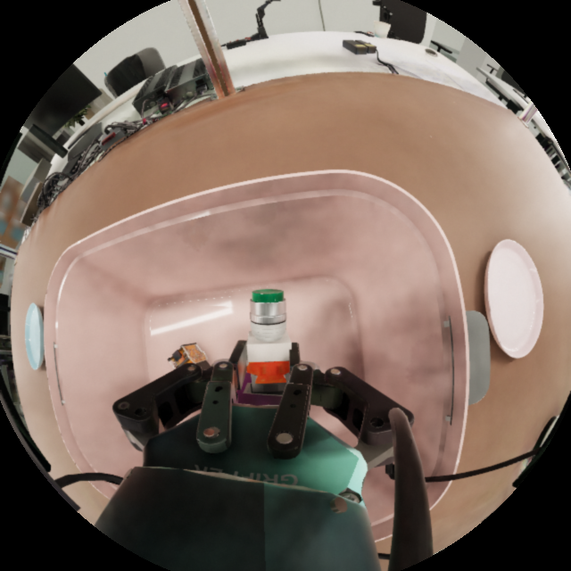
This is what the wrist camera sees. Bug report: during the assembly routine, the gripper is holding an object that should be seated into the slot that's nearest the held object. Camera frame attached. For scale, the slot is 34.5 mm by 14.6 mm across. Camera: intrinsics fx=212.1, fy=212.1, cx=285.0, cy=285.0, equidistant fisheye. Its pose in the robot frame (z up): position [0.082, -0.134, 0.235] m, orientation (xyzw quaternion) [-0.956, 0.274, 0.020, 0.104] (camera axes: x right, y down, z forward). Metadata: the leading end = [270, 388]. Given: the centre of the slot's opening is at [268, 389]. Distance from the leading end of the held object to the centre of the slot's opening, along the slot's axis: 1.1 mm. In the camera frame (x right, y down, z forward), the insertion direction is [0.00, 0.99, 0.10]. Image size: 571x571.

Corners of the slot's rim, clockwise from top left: [250, 383], [289, 385], [288, 395], [246, 392]
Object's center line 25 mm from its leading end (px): [269, 362]
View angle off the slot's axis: 56.1°
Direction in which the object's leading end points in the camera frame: [0.00, 0.99, 0.13]
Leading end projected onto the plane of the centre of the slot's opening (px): [270, 389]
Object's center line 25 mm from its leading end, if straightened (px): [269, 362]
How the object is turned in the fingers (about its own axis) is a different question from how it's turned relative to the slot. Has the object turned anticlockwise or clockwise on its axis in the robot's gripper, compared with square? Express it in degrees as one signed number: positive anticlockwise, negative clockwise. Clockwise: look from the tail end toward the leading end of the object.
6.2
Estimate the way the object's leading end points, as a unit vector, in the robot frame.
[-0.52, -0.80, -0.31]
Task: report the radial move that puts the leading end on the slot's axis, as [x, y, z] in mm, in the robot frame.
[-1.4, 0.7, 0.4]
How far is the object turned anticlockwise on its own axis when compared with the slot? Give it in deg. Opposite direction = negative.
10.2
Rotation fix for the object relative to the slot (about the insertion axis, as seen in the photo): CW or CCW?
CW
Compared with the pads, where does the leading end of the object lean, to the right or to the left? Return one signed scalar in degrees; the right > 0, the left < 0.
-0.3
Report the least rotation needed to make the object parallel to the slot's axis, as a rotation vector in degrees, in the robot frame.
[-1, 1, 0]
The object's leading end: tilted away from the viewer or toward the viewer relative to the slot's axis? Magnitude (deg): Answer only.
1.3° away
